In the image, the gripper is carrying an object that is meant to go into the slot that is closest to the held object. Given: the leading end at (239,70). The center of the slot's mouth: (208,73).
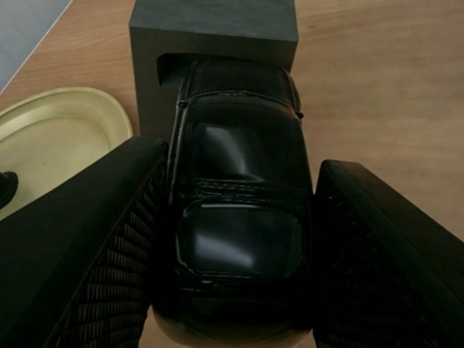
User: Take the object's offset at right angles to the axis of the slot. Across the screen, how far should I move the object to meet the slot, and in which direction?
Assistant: 8.1 mm to the left
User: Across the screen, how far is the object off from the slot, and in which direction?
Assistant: 8.1 mm to the right
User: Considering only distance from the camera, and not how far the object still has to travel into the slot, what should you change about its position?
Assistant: Move it farther from the camera
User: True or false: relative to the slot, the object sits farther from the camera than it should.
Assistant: False
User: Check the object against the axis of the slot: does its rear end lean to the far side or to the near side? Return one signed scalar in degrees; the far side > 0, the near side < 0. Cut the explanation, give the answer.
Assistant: -5
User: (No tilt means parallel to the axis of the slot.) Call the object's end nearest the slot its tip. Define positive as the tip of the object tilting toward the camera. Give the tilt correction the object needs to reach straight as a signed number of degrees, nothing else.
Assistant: 5
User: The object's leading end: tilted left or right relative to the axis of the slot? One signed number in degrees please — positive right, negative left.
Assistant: 0
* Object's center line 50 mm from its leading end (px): (235,236)
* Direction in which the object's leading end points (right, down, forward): [0.03, -0.68, 0.74]
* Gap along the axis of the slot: 4.7 mm
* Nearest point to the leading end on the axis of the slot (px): (207,85)
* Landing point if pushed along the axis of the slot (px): (239,58)
